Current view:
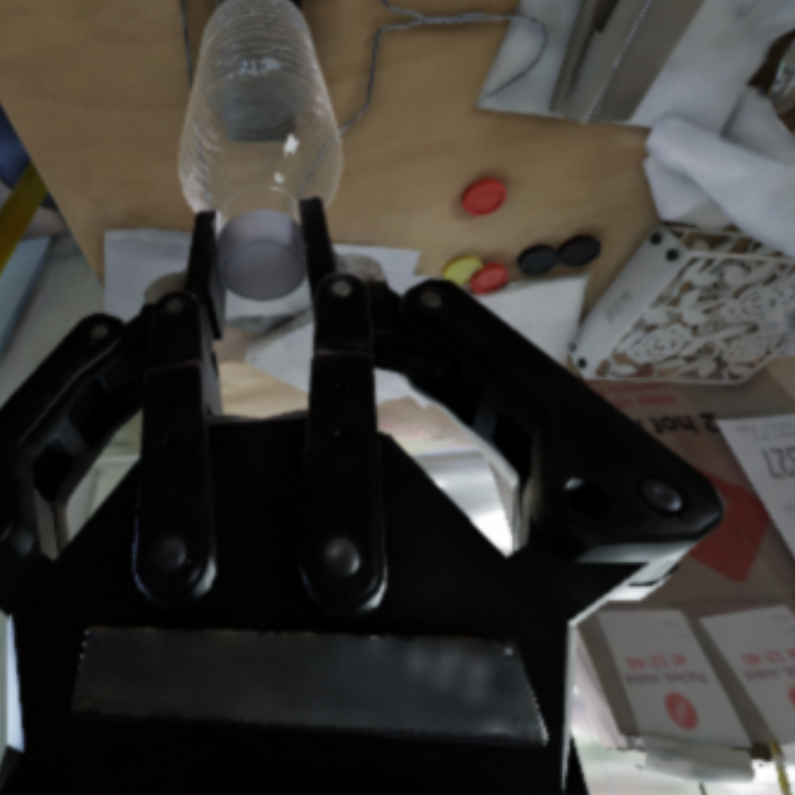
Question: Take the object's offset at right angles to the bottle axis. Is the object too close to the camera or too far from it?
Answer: Too far
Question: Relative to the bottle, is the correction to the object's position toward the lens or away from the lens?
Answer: Toward the lens
